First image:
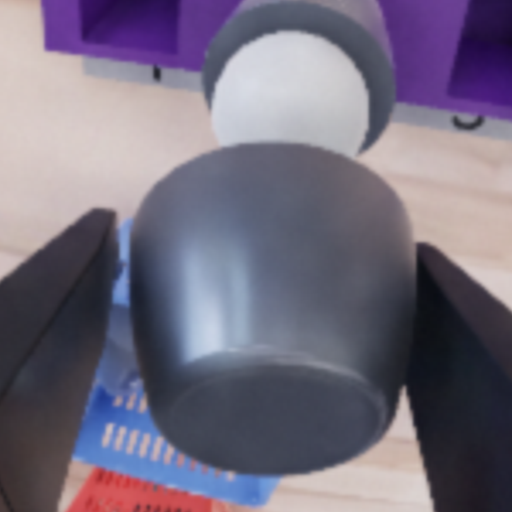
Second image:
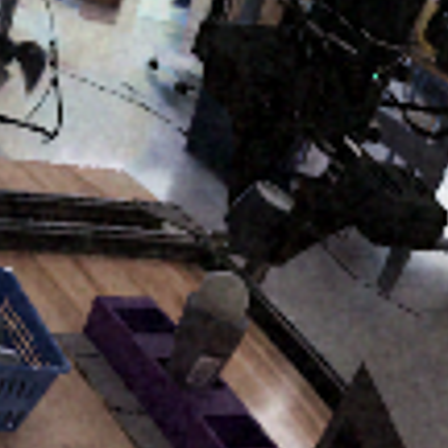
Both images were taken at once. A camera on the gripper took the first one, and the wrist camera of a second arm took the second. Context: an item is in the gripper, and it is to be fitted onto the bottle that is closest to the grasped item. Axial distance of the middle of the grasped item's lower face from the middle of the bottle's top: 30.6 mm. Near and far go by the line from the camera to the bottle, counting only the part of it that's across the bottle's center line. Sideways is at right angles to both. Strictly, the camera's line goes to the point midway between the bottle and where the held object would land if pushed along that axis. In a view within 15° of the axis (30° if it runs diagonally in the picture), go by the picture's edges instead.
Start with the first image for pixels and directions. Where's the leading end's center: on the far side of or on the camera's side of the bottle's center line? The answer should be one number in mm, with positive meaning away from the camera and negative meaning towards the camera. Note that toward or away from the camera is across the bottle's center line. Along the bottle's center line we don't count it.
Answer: -3.2
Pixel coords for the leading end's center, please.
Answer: (272, 256)
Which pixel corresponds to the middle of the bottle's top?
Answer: (279, 155)
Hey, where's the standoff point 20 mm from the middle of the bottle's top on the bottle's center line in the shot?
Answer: (263, 223)
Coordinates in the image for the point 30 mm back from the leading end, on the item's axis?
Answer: (274, 419)
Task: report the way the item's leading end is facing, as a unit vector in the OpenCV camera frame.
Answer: [-0.03, -0.58, 0.81]
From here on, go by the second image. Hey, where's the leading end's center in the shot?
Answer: (255, 236)
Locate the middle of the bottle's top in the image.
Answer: (232, 275)
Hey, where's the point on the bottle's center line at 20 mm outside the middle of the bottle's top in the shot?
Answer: (243, 248)
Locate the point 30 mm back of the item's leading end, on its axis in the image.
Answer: (276, 198)
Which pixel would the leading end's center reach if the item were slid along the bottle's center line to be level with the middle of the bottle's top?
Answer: (238, 278)
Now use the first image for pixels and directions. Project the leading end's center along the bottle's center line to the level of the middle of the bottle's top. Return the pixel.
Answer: (295, 145)
